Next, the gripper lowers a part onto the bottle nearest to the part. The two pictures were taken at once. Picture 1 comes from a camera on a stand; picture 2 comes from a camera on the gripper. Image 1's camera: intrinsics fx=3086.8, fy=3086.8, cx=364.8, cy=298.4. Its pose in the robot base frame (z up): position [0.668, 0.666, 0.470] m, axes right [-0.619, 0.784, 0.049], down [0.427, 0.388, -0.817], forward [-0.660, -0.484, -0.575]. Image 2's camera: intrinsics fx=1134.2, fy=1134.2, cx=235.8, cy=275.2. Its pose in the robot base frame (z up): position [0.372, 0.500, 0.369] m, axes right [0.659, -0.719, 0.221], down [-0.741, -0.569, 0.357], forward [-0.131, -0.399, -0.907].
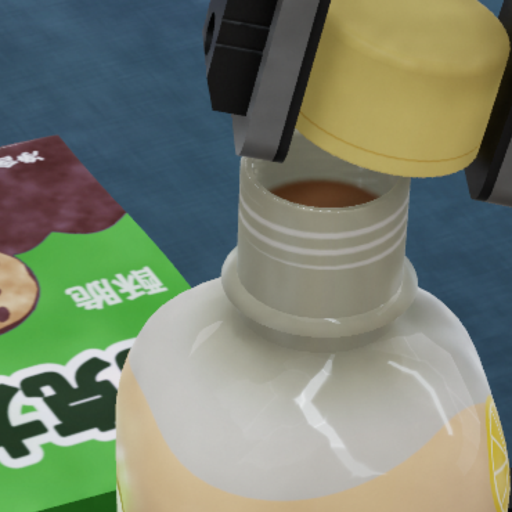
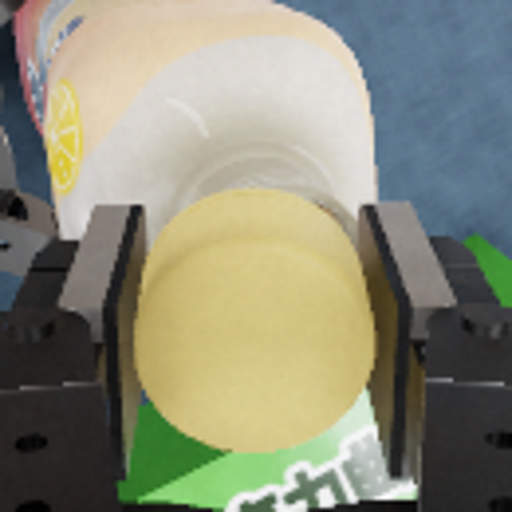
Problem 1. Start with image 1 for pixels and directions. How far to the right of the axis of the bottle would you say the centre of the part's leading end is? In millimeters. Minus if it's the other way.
7.7

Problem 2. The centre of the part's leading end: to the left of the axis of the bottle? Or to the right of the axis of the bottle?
Right

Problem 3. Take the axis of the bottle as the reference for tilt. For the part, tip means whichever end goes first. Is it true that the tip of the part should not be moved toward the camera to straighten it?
Yes

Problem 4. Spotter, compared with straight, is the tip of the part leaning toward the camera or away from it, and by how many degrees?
Toward the camera, 3°

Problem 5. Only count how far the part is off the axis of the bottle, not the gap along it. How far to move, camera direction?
0.6 mm away from the camera.

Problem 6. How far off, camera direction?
0.6 mm too close to the camera.
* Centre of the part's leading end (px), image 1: (379, 122)
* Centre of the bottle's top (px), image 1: (325, 165)
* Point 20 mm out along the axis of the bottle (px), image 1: (331, 50)
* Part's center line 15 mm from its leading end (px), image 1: (406, 35)
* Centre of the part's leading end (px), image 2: (252, 291)
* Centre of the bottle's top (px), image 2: (288, 274)
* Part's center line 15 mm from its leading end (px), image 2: (254, 340)
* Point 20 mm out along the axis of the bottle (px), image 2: (328, 329)
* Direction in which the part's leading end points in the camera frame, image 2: [0.00, -0.40, 0.92]
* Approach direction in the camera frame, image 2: [-0.22, -0.36, 0.91]
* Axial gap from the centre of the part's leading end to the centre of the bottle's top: 8.5 mm
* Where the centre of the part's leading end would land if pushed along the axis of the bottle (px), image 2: (238, 269)
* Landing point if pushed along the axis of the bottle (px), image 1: (376, 170)

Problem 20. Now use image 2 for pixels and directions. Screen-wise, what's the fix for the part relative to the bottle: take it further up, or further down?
Take it further down on the screen.

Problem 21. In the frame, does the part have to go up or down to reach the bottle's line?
It has to go down in the frame.
